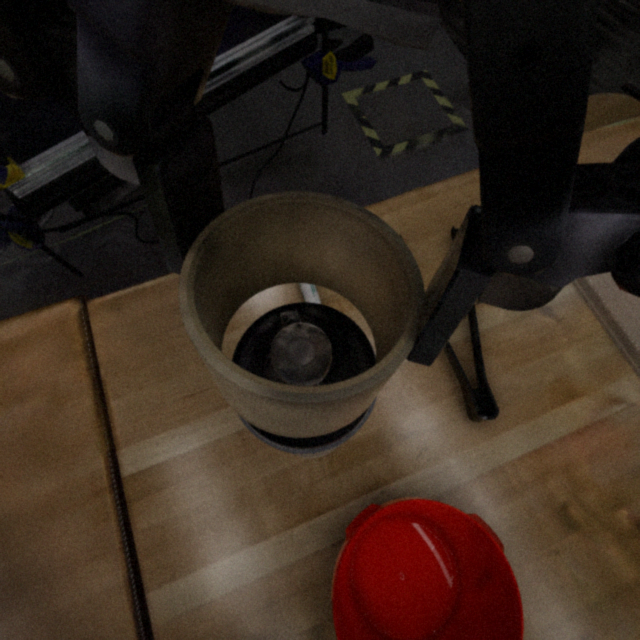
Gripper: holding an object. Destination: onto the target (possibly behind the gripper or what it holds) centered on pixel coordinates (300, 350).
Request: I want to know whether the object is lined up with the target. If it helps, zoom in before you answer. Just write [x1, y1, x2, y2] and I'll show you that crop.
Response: [160, 230, 410, 480]
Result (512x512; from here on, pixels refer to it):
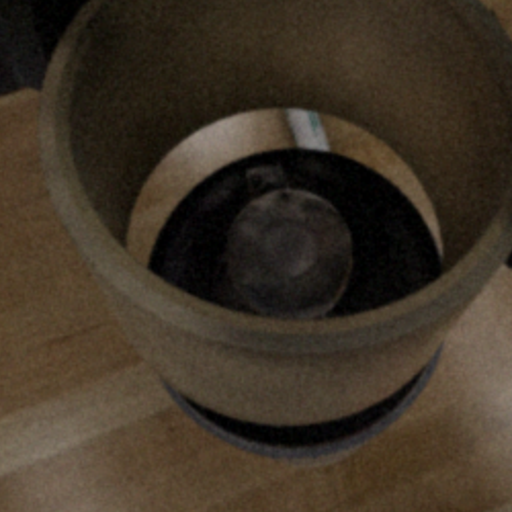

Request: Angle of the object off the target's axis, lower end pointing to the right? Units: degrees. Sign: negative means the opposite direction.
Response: -5

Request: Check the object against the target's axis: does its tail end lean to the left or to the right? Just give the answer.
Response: Right

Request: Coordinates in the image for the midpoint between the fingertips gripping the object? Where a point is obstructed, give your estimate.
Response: (303, 151)

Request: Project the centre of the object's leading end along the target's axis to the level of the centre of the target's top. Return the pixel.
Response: (288, 249)

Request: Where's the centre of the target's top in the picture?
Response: (288, 246)

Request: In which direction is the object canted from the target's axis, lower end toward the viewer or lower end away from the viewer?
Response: Toward

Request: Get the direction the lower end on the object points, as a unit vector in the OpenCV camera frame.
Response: [-0.08, 0.45, 0.89]

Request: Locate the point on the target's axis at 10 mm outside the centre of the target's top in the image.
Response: (285, 230)

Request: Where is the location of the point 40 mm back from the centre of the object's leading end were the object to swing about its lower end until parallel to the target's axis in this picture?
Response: (272, 155)

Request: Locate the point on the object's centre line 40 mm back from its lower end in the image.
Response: (297, 128)

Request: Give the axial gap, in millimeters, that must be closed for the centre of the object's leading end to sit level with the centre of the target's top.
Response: 5 mm

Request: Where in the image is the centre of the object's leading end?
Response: (286, 242)

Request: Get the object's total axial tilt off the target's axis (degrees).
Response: 7°
